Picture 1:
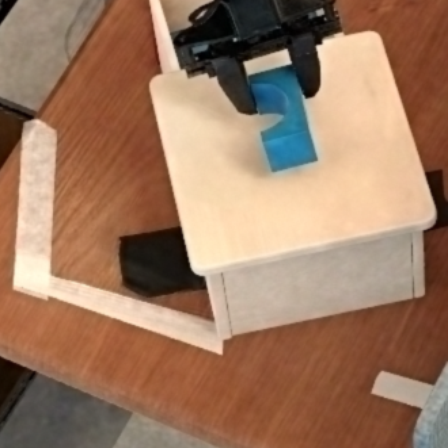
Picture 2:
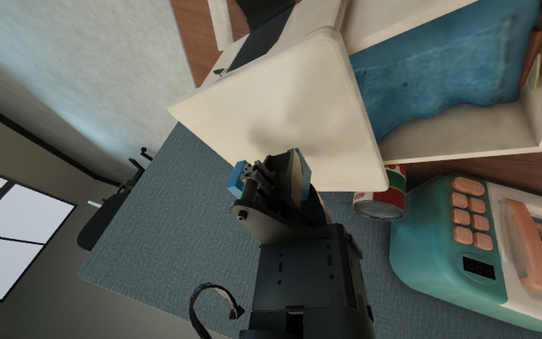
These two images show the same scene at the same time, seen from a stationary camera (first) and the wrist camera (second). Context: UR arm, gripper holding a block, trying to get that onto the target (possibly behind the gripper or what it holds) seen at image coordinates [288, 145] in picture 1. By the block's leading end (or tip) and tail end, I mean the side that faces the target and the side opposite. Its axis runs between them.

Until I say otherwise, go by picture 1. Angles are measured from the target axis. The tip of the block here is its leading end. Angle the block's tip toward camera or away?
away
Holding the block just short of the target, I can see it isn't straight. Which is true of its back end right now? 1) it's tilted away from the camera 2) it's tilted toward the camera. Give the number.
1
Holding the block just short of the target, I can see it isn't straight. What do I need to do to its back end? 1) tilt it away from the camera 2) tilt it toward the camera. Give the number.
2
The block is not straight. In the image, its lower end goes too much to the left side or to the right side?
right
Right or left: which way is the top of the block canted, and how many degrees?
Left, 8 degrees
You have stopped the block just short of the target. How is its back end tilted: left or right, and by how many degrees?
Left, 8°
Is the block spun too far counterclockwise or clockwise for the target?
Clockwise
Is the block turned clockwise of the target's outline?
Yes.
